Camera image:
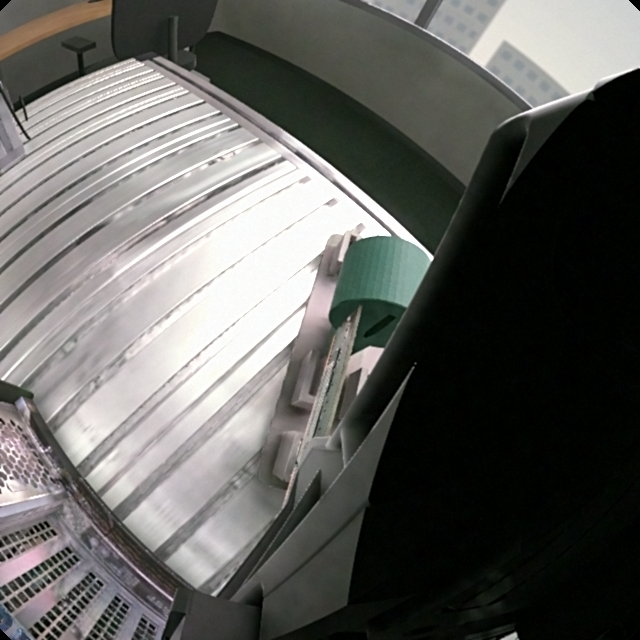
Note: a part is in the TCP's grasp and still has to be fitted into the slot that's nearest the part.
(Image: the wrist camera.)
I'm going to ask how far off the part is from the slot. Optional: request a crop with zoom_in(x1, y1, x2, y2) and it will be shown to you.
zoom_in(220, 270, 440, 490)
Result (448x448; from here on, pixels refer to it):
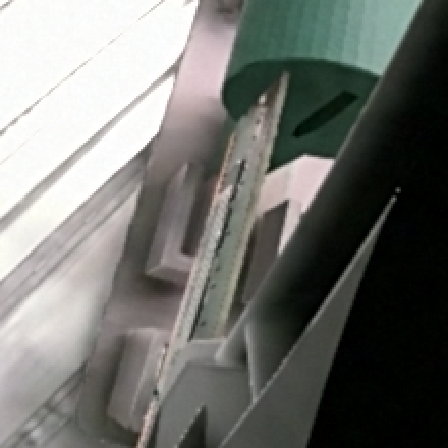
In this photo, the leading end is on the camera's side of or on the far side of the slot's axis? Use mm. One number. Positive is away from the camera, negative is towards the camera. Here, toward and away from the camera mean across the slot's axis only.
-6.2
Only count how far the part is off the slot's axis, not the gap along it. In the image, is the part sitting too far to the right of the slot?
No
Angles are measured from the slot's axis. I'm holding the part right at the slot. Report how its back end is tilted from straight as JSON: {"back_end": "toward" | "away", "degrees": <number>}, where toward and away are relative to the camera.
{"back_end": "toward", "degrees": 6}
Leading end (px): [259, 101]
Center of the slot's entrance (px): [321, 117]
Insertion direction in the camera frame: [0.25, -0.87, 0.44]
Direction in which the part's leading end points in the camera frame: [0.27, -0.81, 0.52]
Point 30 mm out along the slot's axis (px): [299, 228]
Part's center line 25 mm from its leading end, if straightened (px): [237, 195]
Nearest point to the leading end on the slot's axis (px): [319, 125]
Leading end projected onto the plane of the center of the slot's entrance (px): [261, 93]
